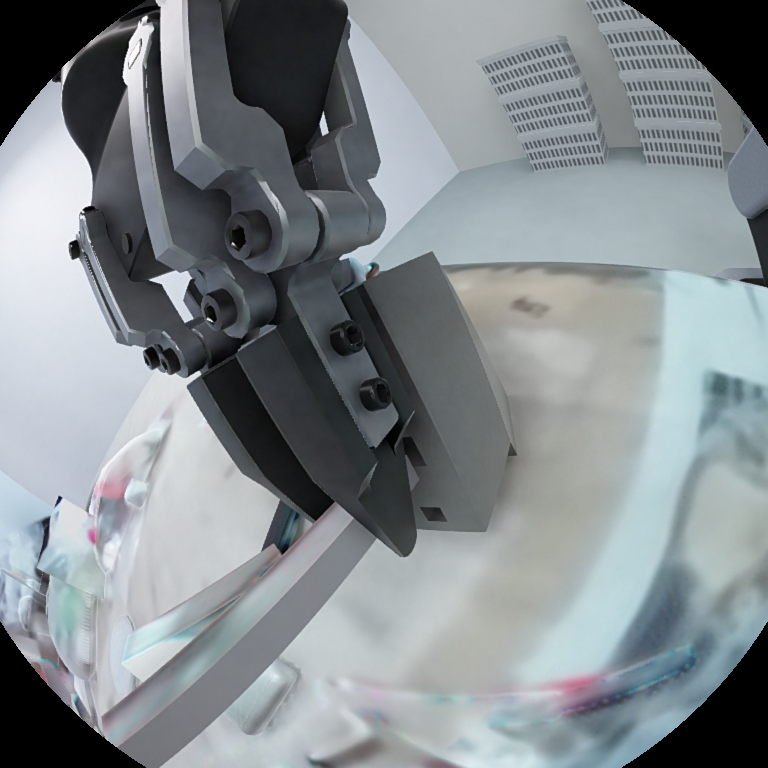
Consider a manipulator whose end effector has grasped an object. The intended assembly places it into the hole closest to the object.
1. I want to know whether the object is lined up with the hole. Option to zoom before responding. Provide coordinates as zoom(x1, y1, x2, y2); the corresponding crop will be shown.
zoom(310, 420, 500, 610)
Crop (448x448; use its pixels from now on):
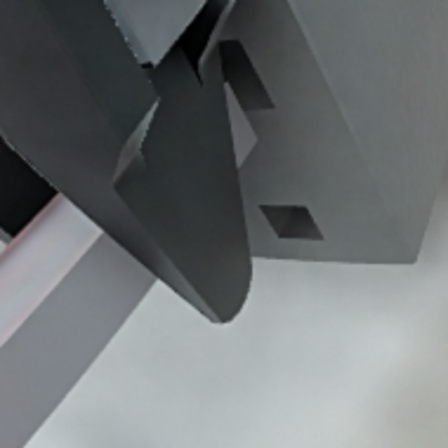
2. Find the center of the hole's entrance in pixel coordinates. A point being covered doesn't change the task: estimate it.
(207, 79)
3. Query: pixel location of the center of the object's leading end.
(204, 115)
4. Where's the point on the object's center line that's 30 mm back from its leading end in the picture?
(48, 305)
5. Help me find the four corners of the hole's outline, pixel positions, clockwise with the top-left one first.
(142, 49), (238, 38), (276, 108), (180, 113)
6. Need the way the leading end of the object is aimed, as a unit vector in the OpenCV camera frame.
[0.48, -0.39, 0.79]
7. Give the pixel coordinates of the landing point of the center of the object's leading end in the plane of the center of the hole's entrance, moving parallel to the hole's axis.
(209, 108)
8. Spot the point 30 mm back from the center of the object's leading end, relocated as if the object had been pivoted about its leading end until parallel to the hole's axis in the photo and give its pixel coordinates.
(64, 330)
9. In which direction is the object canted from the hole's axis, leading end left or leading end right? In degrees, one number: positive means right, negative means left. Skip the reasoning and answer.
5
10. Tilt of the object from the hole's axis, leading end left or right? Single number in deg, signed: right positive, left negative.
5
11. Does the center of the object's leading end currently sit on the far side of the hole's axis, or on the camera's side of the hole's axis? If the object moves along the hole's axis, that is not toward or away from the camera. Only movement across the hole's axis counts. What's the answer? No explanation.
Far side
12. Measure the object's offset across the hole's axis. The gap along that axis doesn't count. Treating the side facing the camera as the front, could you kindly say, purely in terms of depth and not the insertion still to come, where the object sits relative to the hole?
Behind it
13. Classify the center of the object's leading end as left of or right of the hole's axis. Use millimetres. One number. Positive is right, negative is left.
1.9
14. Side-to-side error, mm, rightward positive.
1.9 mm
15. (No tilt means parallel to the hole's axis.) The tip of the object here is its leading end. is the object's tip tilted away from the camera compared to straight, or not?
yes
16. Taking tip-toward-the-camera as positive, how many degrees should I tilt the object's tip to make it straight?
6 degrees
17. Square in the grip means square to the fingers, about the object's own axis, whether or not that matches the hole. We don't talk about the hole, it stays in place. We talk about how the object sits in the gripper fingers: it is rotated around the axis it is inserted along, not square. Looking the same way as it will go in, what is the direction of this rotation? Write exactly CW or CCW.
CCW
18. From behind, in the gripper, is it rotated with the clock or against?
against
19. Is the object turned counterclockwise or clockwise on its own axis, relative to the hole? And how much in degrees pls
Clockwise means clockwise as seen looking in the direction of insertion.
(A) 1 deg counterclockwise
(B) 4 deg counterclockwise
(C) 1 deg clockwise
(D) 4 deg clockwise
B
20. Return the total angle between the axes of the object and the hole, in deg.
8 deg
